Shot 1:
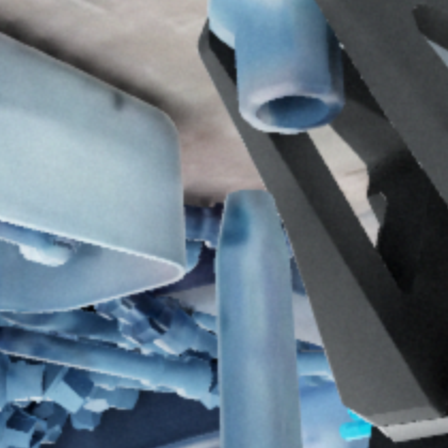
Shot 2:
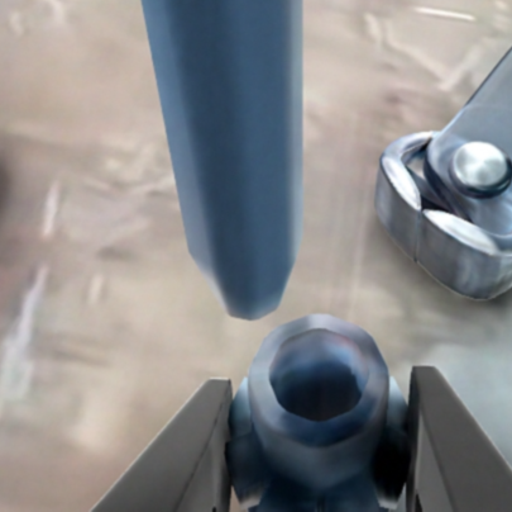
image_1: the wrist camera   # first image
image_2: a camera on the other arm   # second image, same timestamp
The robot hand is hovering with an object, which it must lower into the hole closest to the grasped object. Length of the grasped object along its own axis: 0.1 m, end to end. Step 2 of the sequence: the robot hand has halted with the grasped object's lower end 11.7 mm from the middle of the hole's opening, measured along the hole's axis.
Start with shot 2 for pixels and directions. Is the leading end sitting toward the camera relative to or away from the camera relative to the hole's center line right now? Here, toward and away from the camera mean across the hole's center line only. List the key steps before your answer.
Shot 2: leading end at [250, 289], hole at [318, 373]
Shot 1: leading end at [248, 197], hole at [292, 112]
Let g be the gap along the axis, d the offset away from shot 2's camera, and s the offset to the right in shot 2
s ≈ -6.5 mm
In shot 2 it looks 7.9 mm out along the axis: 0.43 g + 0.9 d + 0.07 s = 7.9
In shot 1 it looks 11.5 mm out along the axis: 0.9 g - 0.29 d - 0.32 s = 11.5
Solving: g = 11.7 mm, d = 3.7 mm
So: Away
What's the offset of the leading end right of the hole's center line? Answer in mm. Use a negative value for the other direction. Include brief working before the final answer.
Leading end at [250, 289], hole at [318, 373]
Gap along the axis ≈ 11.7 mm
Pushed straight in, it lands at [256, 345]
Its miss has a component of 61.2 px left
Scale that way ≈ 9.39 px/mm
Offset = 61.2 / 9.39 = 6.5 mm
So: -6.5
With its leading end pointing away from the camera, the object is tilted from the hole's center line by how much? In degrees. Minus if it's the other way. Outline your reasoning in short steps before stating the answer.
If it were straight, the object would be seen about 31° from end-on
It's seen about 31° from end-on
Its back end leans 31 - 31 = 0°
So: 0
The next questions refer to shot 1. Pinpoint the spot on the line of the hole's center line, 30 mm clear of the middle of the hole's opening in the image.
[308, 316]
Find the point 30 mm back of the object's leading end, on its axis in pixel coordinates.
[260, 410]
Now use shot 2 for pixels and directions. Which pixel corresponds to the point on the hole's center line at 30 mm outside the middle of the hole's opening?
[320, 207]
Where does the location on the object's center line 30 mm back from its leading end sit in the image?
[229, 73]
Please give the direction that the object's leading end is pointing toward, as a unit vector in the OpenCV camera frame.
[-0.02, 0.64, 0.77]
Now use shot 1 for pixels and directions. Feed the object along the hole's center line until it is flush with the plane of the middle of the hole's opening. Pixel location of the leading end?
[244, 122]
